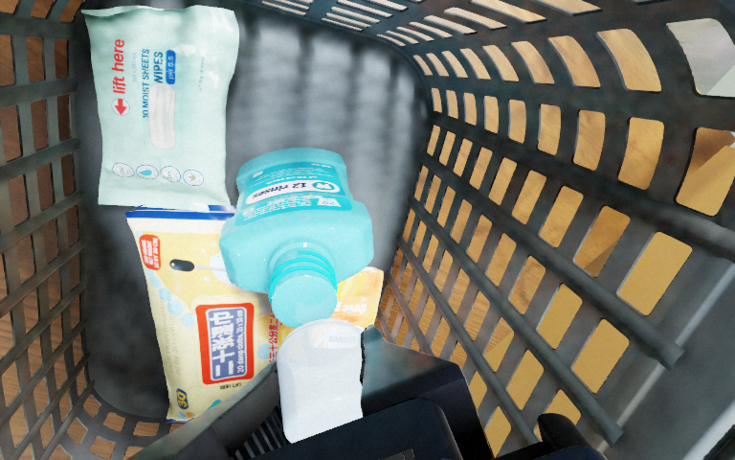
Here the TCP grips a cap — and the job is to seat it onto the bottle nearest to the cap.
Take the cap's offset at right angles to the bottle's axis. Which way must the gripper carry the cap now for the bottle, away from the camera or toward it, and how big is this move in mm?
Toward the camera, 9.4 mm.
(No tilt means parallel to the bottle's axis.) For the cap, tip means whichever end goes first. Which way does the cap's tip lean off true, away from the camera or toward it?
Toward
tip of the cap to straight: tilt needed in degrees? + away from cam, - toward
+13°
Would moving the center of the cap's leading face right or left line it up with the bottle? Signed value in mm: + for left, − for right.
4.7
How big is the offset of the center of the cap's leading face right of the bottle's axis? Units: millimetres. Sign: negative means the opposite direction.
4.7
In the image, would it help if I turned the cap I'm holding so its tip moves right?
Yes
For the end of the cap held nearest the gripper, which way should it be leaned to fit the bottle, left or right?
left
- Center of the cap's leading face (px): (321, 344)
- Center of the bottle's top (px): (304, 304)
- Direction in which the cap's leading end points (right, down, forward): [-0.24, -0.62, 0.75]
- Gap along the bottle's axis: 13.6 mm
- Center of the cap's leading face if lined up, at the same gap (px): (306, 326)
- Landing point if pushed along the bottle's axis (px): (318, 321)
